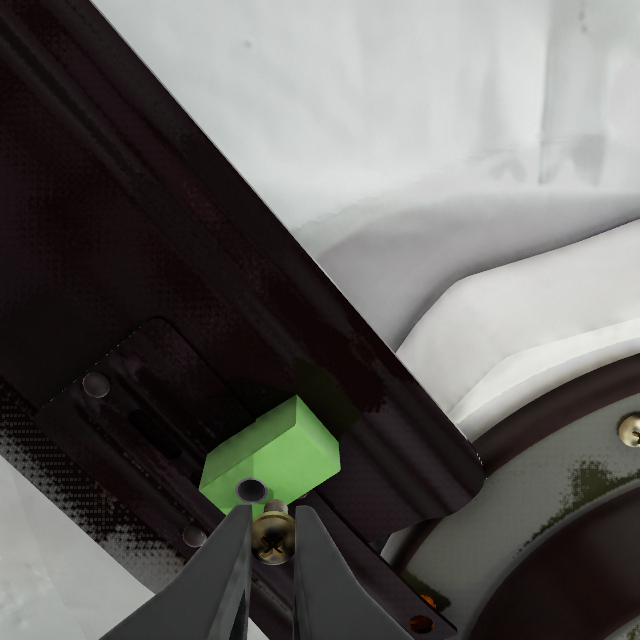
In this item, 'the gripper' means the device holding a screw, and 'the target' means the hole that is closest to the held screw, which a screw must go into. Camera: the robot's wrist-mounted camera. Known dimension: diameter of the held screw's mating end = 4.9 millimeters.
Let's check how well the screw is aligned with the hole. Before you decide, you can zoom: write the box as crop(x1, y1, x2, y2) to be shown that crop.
crop(220, 440, 360, 580)
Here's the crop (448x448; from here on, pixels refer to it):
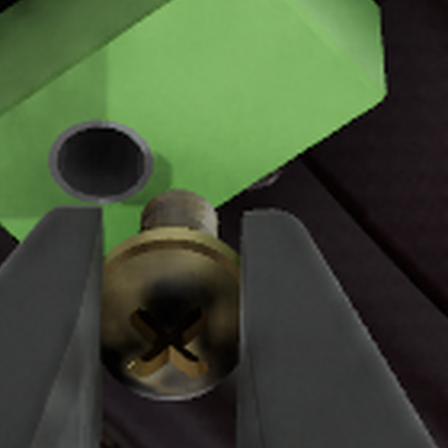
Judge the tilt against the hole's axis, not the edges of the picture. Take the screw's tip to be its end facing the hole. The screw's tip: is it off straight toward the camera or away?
Away, by 10°.
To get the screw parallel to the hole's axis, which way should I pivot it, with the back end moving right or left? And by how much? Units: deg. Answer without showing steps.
1 deg right
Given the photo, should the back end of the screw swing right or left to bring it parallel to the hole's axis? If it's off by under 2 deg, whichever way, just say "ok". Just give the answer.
ok
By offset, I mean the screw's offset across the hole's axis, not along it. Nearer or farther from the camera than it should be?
farther
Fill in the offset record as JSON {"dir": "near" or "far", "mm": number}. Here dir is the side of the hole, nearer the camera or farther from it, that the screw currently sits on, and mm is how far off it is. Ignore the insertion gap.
{"dir": "far", "mm": 1.7}
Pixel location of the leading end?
(179, 220)
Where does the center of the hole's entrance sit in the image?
(100, 162)
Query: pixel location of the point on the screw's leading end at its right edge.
(218, 223)
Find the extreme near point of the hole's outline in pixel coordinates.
(104, 126)
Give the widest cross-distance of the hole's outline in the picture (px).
89
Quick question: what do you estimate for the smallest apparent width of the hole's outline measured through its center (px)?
70
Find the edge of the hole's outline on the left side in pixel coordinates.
(56, 158)
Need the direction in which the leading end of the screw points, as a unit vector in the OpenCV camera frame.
[-0.02, -0.25, 0.97]
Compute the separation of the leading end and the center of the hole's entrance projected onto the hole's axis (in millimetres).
2.9
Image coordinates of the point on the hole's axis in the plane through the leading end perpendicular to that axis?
(97, 192)
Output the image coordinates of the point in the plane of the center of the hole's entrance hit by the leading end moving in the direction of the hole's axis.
(181, 189)
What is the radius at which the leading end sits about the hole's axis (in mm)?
5.6
